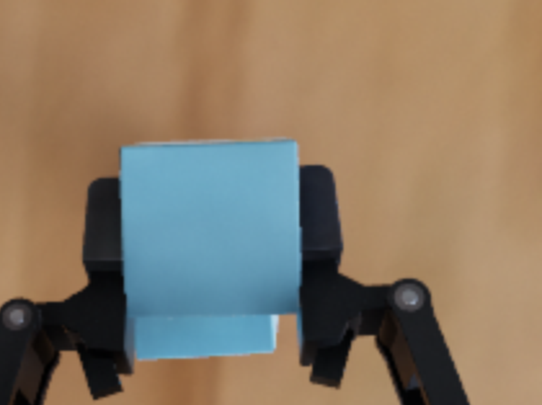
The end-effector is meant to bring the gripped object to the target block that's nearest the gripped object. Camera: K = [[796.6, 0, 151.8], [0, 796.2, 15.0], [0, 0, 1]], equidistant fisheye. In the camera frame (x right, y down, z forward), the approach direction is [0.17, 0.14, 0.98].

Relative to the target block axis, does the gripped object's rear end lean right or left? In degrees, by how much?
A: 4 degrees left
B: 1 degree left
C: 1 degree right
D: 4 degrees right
D

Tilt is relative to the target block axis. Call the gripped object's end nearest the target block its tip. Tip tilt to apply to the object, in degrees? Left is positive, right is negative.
-4°

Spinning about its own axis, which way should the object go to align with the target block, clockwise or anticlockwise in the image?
It should go anticlockwise.

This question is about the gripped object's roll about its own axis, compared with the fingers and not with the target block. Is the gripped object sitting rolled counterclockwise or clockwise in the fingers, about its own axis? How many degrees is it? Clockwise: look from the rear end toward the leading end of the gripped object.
clockwise, 1 degree

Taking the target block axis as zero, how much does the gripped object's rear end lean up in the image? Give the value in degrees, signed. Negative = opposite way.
0

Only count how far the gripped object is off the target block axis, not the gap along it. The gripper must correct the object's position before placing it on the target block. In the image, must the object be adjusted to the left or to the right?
To the left

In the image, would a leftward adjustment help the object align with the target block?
Yes

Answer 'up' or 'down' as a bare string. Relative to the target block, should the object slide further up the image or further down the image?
down

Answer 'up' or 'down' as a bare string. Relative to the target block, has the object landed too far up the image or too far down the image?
up
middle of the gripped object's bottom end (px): (215, 212)
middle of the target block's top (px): (198, 290)
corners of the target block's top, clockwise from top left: (121, 225), (264, 214), (275, 352), (135, 361)
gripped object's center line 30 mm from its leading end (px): (210, 231)
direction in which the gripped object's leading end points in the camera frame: [0.10, 0.14, 0.99]

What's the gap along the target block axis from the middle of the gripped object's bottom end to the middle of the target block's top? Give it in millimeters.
Can't tell exactly when looking along the axis: about 0 to 11 mm. A side view would settle it.
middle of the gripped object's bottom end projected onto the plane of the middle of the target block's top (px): (216, 210)
